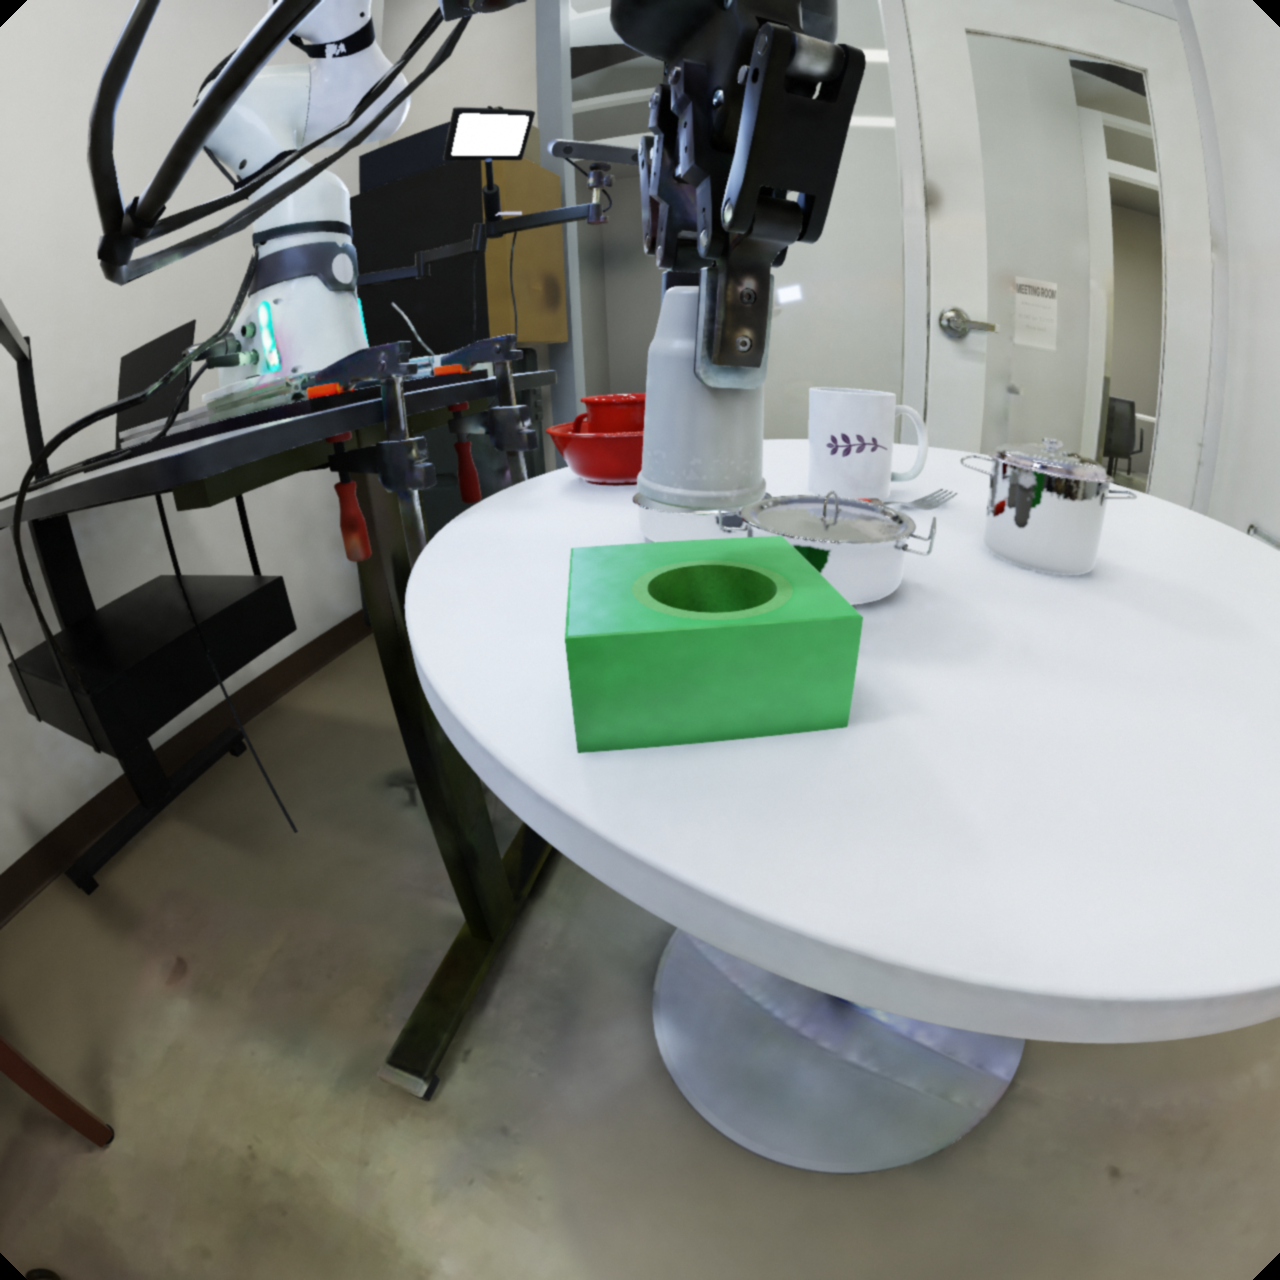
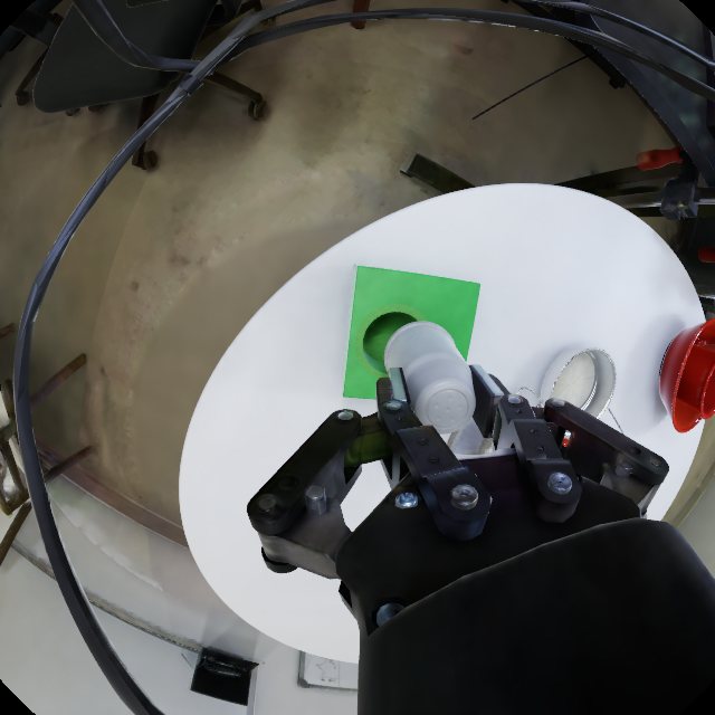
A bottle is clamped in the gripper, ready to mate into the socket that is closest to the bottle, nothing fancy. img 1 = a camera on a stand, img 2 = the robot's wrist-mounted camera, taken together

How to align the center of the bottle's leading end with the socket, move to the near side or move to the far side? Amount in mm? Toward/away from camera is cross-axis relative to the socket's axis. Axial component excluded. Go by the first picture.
near side, 9.2 mm
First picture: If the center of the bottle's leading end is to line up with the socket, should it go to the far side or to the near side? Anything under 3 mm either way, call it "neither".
near side
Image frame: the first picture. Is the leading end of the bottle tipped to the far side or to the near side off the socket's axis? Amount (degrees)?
far side, 4°
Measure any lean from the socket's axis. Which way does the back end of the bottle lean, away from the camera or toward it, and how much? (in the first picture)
Toward the camera, 4 degrees.
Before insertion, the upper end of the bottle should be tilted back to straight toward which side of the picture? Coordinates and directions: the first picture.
Left
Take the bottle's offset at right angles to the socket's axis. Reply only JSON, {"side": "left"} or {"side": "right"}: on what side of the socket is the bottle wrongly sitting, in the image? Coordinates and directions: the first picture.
{"side": "left"}
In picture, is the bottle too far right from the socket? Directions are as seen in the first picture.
No
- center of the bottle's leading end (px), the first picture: [701, 490]
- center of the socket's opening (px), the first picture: [712, 586]
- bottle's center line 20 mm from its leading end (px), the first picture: [703, 436]
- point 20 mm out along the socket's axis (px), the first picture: [712, 533]
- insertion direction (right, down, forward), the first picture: [0.04, 0.90, 0.44]
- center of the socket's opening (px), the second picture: [395, 343]
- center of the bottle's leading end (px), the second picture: [420, 356]
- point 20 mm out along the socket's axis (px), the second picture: [400, 351]
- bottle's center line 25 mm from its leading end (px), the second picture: [427, 370]
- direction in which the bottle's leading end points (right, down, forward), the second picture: [0.01, -0.33, 0.95]
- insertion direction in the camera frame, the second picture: [-0.07, -0.30, 0.95]
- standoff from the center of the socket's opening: 33.3 mm
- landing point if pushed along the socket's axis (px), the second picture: [408, 342]
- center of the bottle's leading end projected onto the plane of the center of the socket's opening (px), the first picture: [701, 577]
